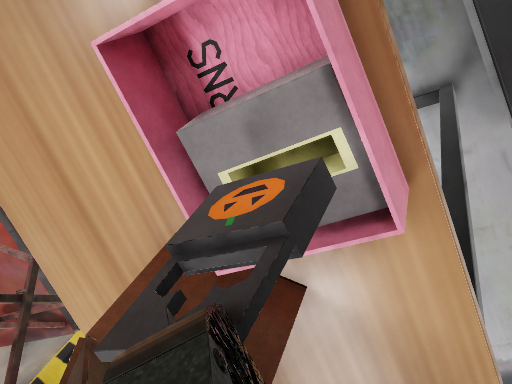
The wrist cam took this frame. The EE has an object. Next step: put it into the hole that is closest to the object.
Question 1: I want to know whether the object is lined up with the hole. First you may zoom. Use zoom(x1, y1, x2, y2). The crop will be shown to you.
zoom(110, 90, 400, 380)
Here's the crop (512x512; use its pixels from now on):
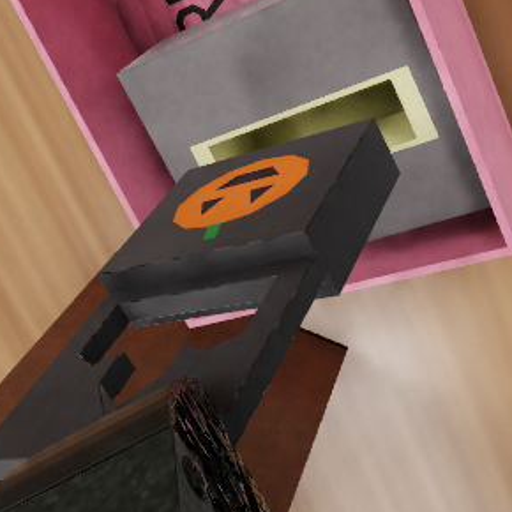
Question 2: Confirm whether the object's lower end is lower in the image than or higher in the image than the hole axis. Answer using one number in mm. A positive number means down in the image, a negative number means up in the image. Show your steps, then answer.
Leading end at (288, 171), hole at (307, 142)
Gap along the axis ≈ 30.4 mm
Pushed straight in, it lands at (314, 130)
Its miss has a component of 13.2 px up in the image
Scale that way ≈ 2.89 px/mm
Offset = 13.2 / 2.89 = 4.6 mm
Final answer: -4.6
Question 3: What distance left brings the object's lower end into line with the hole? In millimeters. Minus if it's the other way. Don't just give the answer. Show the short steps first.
Leading end at (288, 171), hole at (307, 142)
Gap along the axis ≈ 30.4 mm
Pushed straight in, it lands at (314, 130)
Its miss has a component of 6.9 px right
Scale that way ≈ 3.09 px/mm
Offset = 6.9 / 3.09 = 2.2 mm
Final answer: 2.2
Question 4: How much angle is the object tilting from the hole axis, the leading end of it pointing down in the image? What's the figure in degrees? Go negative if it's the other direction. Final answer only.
-7
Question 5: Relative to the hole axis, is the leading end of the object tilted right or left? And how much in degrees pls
5° right
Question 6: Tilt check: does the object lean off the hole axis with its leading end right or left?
right
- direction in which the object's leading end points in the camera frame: [0.39, -0.53, 0.76]
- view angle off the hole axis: 28°
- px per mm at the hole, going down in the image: 2.9
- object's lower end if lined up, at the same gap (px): (280, 184)
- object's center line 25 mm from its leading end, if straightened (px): (261, 212)
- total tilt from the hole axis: 9°
